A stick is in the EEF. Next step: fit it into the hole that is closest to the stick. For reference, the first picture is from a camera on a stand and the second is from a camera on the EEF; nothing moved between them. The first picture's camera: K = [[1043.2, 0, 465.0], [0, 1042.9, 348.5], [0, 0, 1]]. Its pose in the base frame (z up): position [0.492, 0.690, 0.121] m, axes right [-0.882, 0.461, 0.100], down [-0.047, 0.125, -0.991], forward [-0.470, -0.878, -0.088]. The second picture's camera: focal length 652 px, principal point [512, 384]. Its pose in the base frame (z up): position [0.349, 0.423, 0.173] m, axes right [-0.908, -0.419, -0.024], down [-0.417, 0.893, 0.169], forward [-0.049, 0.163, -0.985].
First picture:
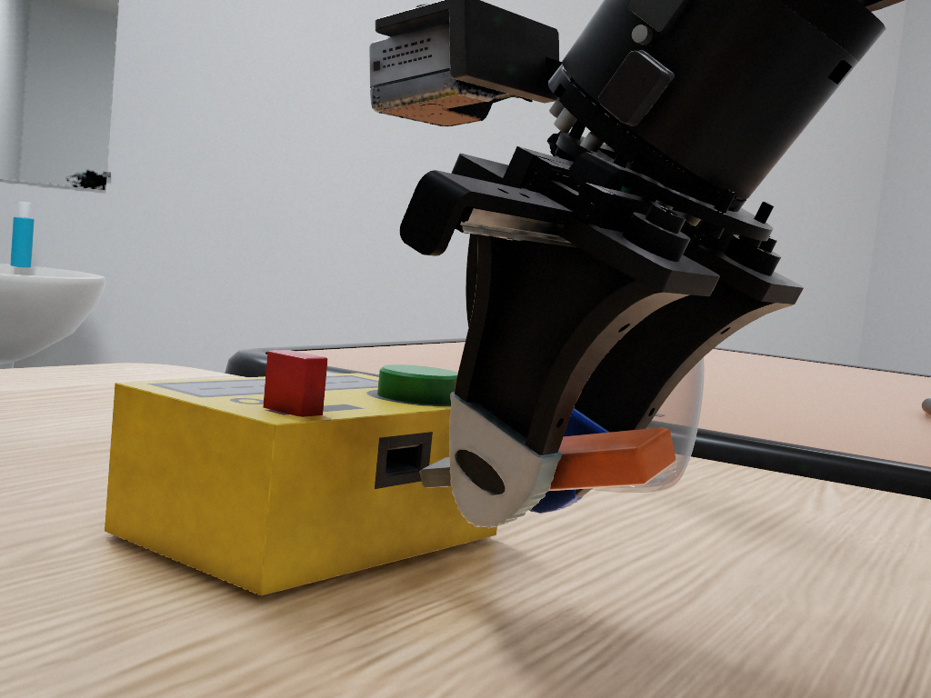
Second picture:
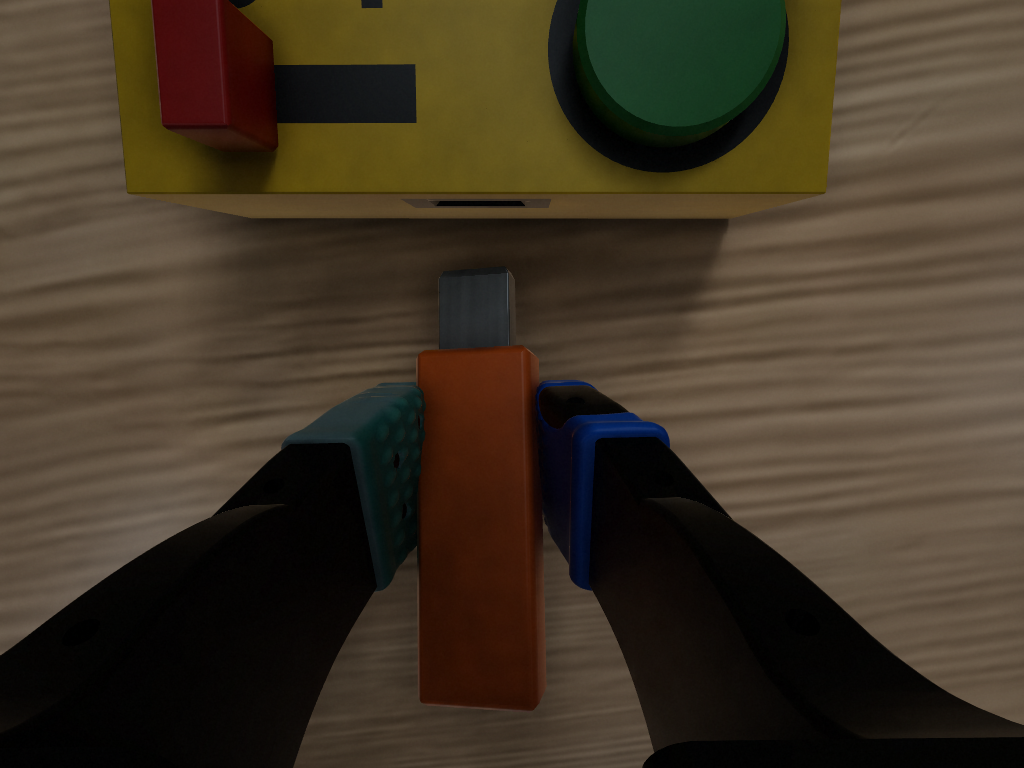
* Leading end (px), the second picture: [476, 271]
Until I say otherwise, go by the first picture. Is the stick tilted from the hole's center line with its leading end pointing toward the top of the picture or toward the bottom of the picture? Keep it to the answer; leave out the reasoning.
Down
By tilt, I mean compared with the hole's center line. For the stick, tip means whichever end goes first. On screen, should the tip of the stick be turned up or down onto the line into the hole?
up
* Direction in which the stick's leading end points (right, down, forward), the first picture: [-0.80, 0.13, 0.58]
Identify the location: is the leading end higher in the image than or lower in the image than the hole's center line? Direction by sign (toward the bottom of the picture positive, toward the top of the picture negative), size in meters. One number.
+0.0017
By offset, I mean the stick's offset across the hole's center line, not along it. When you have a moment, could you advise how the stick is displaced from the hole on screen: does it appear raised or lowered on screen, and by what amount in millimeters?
Lowered, 1.7 mm
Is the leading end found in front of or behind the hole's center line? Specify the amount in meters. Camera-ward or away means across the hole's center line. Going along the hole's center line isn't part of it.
In front, 0.0001 m
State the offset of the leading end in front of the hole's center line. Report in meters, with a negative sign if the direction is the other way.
+0.0001
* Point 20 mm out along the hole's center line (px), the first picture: [457, 473]
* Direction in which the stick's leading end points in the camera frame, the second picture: [-0.02, -1.00, 0.10]
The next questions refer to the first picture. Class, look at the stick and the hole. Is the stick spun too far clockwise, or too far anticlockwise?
anticlockwise
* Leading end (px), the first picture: [431, 472]
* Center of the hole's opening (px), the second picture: [478, 203]
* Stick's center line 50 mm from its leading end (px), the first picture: [582, 461]
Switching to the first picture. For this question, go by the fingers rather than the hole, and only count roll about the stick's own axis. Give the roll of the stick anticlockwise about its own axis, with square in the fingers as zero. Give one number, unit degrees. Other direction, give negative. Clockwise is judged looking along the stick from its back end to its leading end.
+11
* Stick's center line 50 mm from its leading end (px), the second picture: [481, 563]
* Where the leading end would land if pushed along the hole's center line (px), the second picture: [476, 204]
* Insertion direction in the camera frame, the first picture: [-0.79, -0.13, 0.60]
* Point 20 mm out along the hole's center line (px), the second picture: [479, 321]
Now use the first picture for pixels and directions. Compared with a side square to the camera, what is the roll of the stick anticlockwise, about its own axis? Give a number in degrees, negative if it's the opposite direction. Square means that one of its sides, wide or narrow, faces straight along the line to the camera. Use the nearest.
+14
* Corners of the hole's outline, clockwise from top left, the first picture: [388, 448], [421, 444], [419, 469], [386, 475]
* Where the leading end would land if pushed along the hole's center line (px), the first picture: [402, 465]
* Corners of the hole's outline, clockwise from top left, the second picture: [432, 201], [522, 201], [522, 205], [438, 205]
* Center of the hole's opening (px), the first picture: [404, 459]
